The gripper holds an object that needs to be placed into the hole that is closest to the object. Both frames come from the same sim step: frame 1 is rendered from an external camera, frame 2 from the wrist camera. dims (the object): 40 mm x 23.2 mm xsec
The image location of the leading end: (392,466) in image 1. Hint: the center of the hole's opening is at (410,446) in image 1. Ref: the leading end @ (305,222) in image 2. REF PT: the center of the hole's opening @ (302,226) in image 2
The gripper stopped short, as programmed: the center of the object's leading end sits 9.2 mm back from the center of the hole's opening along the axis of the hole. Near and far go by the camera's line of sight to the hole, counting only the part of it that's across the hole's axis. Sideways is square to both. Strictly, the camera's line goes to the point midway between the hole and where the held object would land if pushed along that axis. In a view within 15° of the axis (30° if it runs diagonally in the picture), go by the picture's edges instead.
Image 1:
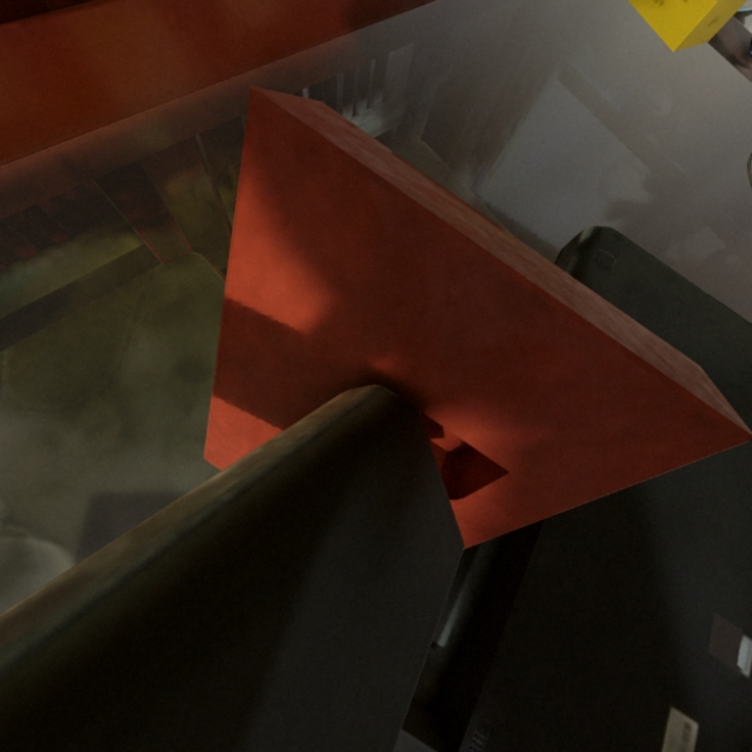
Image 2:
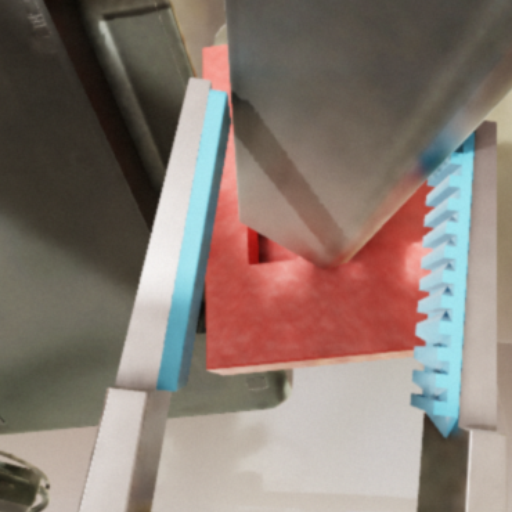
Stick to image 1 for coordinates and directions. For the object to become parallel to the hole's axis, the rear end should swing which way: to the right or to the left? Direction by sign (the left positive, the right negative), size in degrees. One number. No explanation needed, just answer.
-11

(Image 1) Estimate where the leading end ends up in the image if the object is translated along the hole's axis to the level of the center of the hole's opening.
(404,437)

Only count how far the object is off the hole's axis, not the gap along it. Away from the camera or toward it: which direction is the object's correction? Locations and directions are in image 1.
Away from the camera.

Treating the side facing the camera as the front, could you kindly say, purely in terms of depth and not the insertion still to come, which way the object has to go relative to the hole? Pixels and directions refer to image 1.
Toward the back

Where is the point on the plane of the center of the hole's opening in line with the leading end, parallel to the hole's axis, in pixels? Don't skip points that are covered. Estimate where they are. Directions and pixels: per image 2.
(309,229)

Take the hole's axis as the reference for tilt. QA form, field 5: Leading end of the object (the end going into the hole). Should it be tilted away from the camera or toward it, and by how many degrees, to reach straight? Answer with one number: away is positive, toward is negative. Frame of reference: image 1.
-10°

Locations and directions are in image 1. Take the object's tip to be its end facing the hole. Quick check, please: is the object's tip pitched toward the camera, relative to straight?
No

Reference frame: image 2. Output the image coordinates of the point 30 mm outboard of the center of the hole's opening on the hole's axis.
(286,199)

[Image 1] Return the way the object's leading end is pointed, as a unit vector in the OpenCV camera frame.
[0.50, -0.34, 0.80]

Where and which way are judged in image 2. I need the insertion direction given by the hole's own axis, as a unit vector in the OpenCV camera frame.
[0.14, 0.37, 0.92]

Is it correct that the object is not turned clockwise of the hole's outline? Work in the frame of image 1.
No

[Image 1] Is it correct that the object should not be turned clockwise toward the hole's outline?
Yes

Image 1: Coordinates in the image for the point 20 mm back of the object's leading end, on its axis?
(341,531)

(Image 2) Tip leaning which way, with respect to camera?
Away from the camera.

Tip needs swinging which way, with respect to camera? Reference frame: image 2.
Toward the camera.

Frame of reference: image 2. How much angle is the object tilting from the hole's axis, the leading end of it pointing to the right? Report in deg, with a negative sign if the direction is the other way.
-10

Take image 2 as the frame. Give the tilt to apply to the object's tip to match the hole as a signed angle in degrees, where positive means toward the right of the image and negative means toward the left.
+10°
